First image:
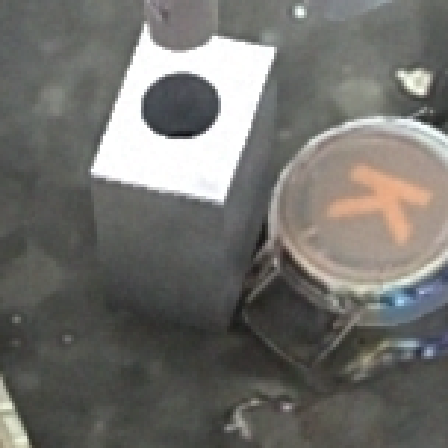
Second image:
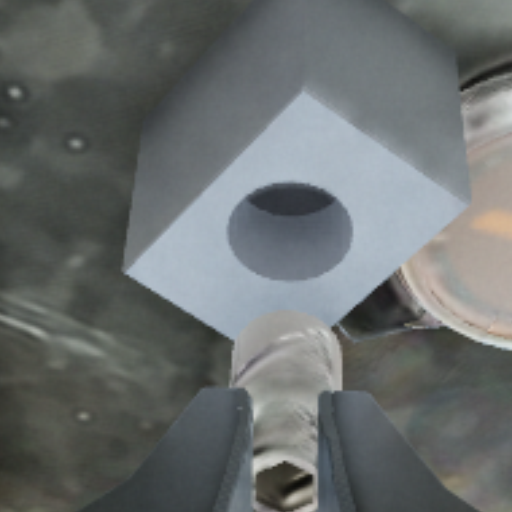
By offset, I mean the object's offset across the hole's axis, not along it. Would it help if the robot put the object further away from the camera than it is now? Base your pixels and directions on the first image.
Yes
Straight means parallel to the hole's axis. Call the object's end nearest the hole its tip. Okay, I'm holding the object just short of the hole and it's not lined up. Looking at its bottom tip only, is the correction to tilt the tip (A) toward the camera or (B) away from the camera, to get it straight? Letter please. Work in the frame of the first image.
B
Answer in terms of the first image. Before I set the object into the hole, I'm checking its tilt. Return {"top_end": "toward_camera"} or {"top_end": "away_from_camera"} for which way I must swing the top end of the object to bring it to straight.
{"top_end": "toward_camera"}
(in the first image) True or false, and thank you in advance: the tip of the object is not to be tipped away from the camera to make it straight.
False
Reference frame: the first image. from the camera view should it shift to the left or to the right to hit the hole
to the left
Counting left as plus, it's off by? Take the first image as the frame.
-1.0 mm
